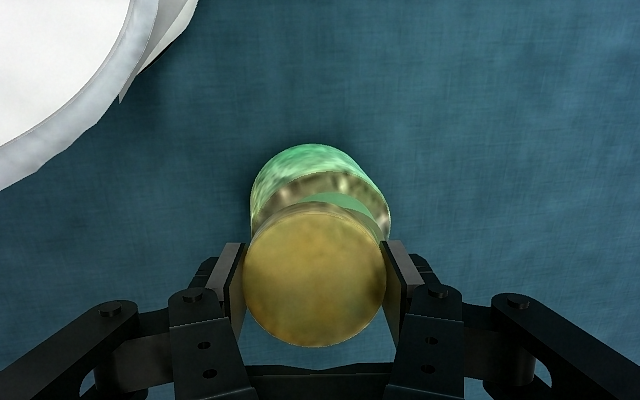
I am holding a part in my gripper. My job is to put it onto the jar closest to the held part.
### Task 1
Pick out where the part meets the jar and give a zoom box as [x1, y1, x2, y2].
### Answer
[150, 80, 460, 390]
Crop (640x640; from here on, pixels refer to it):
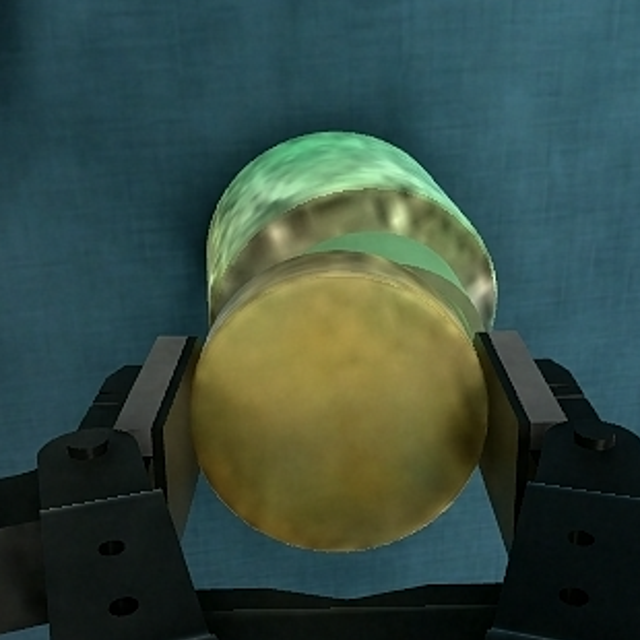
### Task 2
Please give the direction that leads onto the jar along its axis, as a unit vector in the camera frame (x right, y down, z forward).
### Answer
[-0.19, -0.43, 0.88]
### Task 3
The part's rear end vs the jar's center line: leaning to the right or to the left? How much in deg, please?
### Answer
Left, 5 degrees
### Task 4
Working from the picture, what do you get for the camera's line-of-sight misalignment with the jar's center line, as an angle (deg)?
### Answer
35 degrees
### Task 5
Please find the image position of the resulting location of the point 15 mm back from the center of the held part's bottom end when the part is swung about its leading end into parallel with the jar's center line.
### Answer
(354, 437)
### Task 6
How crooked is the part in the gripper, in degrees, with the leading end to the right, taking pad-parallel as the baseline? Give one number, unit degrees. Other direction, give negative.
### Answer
0
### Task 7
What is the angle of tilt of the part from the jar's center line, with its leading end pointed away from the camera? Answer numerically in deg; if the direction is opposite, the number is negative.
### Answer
15
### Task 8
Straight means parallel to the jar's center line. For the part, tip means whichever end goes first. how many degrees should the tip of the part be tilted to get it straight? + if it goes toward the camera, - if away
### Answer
+15°
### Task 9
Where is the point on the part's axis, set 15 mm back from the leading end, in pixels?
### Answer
(338, 420)
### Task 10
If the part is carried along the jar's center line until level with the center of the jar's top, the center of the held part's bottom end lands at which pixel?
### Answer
(329, 355)
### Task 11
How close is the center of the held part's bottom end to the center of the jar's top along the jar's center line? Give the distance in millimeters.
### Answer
9.0 mm
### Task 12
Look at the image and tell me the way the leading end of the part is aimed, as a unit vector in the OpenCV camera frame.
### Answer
[-0.02, -0.24, 0.97]
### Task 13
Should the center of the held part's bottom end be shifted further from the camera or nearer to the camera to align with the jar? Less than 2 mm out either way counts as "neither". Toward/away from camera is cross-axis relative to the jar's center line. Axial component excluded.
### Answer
Further
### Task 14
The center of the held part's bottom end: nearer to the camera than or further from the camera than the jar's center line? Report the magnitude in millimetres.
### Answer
Nearer, 5.6 mm
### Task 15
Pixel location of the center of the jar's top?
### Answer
(375, 366)
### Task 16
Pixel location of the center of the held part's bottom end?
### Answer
(338, 383)
